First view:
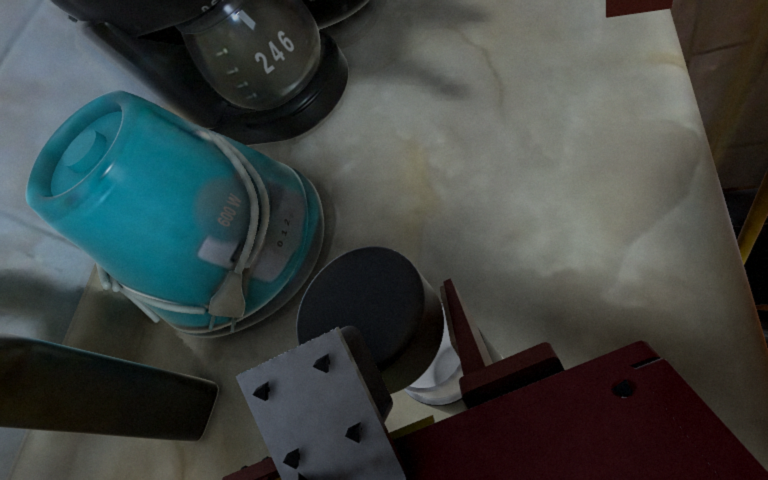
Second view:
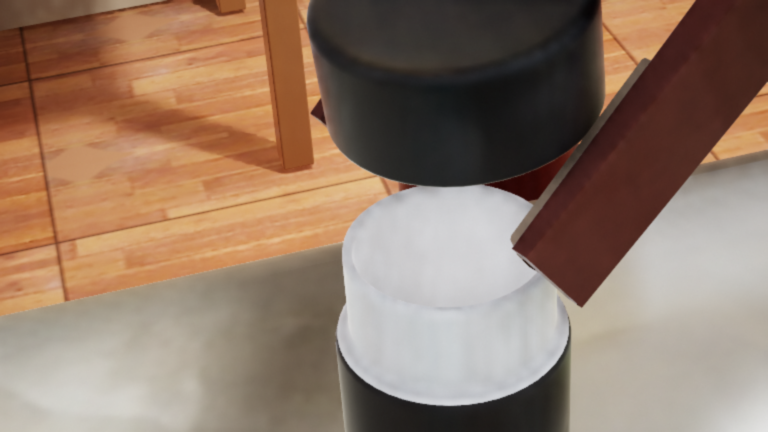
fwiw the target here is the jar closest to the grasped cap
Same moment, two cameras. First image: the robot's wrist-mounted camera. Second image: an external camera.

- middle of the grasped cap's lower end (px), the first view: [382, 329]
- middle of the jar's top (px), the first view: [422, 343]
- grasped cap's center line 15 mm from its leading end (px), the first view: [364, 315]
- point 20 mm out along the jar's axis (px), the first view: [406, 331]
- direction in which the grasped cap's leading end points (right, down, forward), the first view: [0.43, 0.51, 0.75]
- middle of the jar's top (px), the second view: [449, 242]
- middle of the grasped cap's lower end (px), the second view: [464, 99]
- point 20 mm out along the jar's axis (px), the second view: [445, 157]
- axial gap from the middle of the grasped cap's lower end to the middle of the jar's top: 34.3 mm
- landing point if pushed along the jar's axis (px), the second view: [469, 251]
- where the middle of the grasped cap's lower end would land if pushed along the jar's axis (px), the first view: [413, 350]
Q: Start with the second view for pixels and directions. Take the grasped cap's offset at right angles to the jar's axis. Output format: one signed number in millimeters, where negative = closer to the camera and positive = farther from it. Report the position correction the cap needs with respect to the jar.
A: 3.1
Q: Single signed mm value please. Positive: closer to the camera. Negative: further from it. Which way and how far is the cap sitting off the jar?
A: 3.1
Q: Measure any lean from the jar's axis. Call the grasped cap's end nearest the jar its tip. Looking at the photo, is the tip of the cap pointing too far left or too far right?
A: It's pointing too far right.
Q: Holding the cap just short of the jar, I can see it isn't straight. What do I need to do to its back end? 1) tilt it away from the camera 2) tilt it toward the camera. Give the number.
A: 1
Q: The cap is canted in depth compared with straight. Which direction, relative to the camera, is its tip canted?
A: Away from the camera
